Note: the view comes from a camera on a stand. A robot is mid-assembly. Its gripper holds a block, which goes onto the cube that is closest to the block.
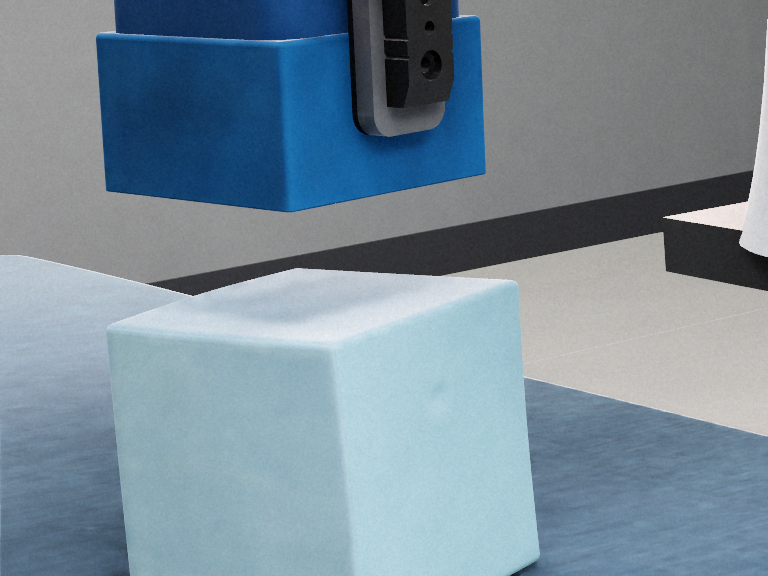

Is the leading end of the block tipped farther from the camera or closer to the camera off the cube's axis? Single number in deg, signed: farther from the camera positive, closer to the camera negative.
+0.2

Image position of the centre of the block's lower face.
(295, 182)

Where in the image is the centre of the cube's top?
(311, 298)

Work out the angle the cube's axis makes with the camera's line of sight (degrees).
79.3°

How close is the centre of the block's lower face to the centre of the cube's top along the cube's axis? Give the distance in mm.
26.1 mm

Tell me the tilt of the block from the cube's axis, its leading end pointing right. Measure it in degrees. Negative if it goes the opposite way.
-2.2

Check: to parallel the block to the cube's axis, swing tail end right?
no

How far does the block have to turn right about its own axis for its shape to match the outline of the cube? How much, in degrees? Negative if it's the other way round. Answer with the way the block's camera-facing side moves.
+7.8

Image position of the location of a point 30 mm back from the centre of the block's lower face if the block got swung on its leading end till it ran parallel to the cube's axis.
(284, 51)

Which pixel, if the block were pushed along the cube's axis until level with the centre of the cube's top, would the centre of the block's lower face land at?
(306, 294)

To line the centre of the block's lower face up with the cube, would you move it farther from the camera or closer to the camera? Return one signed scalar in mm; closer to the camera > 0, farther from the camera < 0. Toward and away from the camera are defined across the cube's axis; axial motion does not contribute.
+5.5

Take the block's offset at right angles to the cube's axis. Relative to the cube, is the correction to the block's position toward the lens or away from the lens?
Toward the lens

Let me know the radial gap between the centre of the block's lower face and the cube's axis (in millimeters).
5.6 mm
